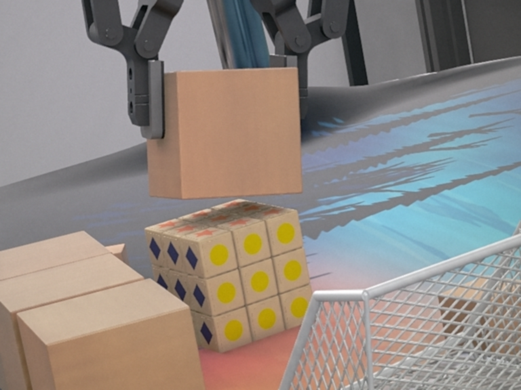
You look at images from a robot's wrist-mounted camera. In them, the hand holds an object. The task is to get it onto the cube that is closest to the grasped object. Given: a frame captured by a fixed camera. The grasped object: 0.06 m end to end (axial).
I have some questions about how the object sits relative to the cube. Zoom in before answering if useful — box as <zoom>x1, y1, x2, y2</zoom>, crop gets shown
<zoom>40, 0, 340, 300</zoom>
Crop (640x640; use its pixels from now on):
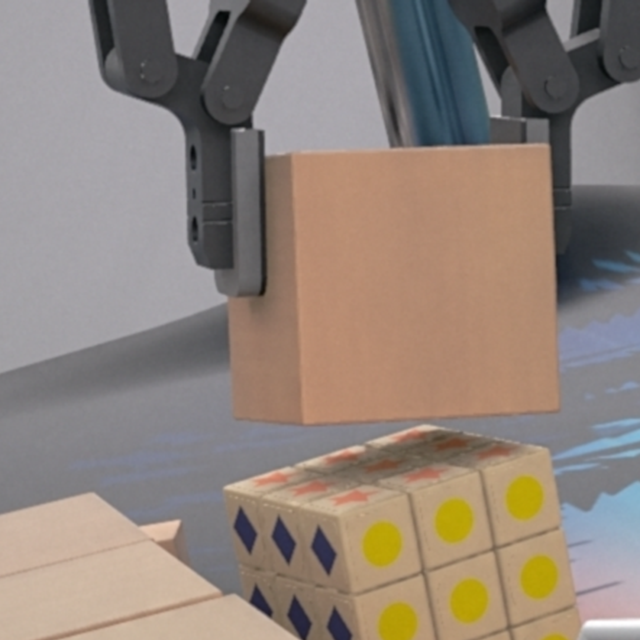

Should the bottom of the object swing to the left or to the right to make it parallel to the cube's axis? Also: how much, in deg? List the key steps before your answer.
Bottom at [393, 416]
50 mm back along its center line: [384, 195]
If it were straight, that would be at [352, 201]
The difference has a component of 32.3 px to the right
At about 4.45 px/mm, that's 32.3 / 4.45 = 7.3 mm
Its upper end leans asin(7.3 / 50) = 8° that way, so its bottom points to the left
Answer: right, 8°

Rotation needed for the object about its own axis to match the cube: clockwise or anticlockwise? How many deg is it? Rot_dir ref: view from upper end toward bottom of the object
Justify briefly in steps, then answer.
Across its bottom, its midline runs from [266, 423] to [518, 409]
Matched to the cube, that would run from [276, 423] to [506, 409]
So it's rolled about 12° clockwise
Answer: anticlockwise, 12°

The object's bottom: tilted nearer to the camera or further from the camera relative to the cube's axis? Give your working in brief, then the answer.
If it were straight, the object would be seen about 78° from end-on
It's seen about 88° from end-on
Its upper end leans 88 - 78 = 10° further from the camera, so its bottom points nearer to the camera
Answer: nearer

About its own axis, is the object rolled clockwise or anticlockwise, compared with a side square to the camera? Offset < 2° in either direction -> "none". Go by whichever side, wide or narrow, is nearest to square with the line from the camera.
anticlockwise
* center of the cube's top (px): [383, 465]
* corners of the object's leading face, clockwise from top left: [231, 419], [476, 406], [561, 412], [302, 426]
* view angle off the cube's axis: 77°
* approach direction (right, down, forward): [0.18, 0.96, 0.21]
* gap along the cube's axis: 10.8 mm
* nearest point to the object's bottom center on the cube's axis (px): [374, 419]
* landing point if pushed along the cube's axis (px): [402, 462]
